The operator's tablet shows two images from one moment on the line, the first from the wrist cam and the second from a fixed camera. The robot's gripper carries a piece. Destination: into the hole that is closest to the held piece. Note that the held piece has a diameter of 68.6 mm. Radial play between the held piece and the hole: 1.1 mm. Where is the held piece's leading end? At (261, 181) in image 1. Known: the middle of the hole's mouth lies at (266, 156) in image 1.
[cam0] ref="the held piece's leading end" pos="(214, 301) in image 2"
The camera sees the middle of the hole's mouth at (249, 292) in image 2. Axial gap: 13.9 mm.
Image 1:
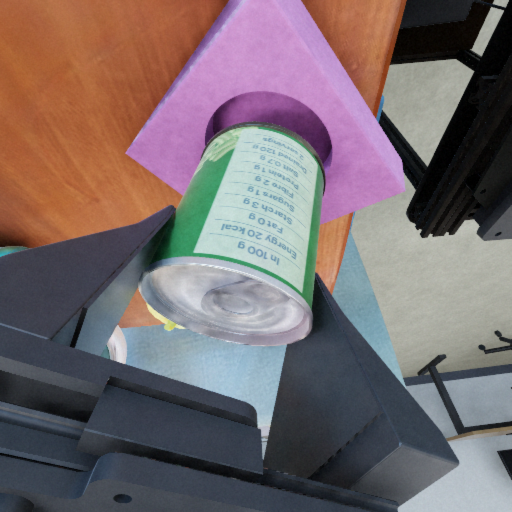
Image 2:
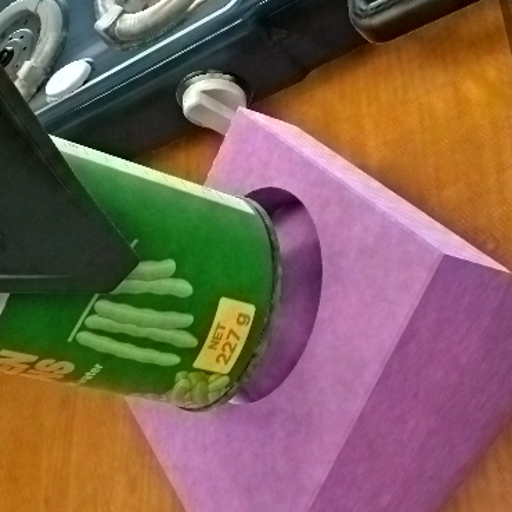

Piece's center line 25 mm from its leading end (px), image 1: (252, 213)
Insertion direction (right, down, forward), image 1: [0.19, -0.83, 0.53]
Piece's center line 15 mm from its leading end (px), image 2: (173, 291)
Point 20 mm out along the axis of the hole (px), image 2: (198, 280)
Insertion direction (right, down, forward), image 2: [0.84, 0.24, 0.49]
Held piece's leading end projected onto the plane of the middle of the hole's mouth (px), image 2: (249, 309)
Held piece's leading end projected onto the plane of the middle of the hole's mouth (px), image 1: (266, 164)
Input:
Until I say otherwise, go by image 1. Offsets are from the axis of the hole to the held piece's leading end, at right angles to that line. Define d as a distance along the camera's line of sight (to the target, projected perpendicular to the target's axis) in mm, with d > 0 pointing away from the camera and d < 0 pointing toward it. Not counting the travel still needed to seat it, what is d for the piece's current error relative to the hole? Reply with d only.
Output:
6
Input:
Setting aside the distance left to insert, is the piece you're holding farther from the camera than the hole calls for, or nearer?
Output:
Farther
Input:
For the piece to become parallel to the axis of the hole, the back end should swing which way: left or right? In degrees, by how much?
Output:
1 degree right
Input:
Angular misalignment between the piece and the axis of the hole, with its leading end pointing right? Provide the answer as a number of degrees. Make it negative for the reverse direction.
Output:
1
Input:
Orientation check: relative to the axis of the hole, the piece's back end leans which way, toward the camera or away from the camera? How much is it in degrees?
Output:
2 degrees toward
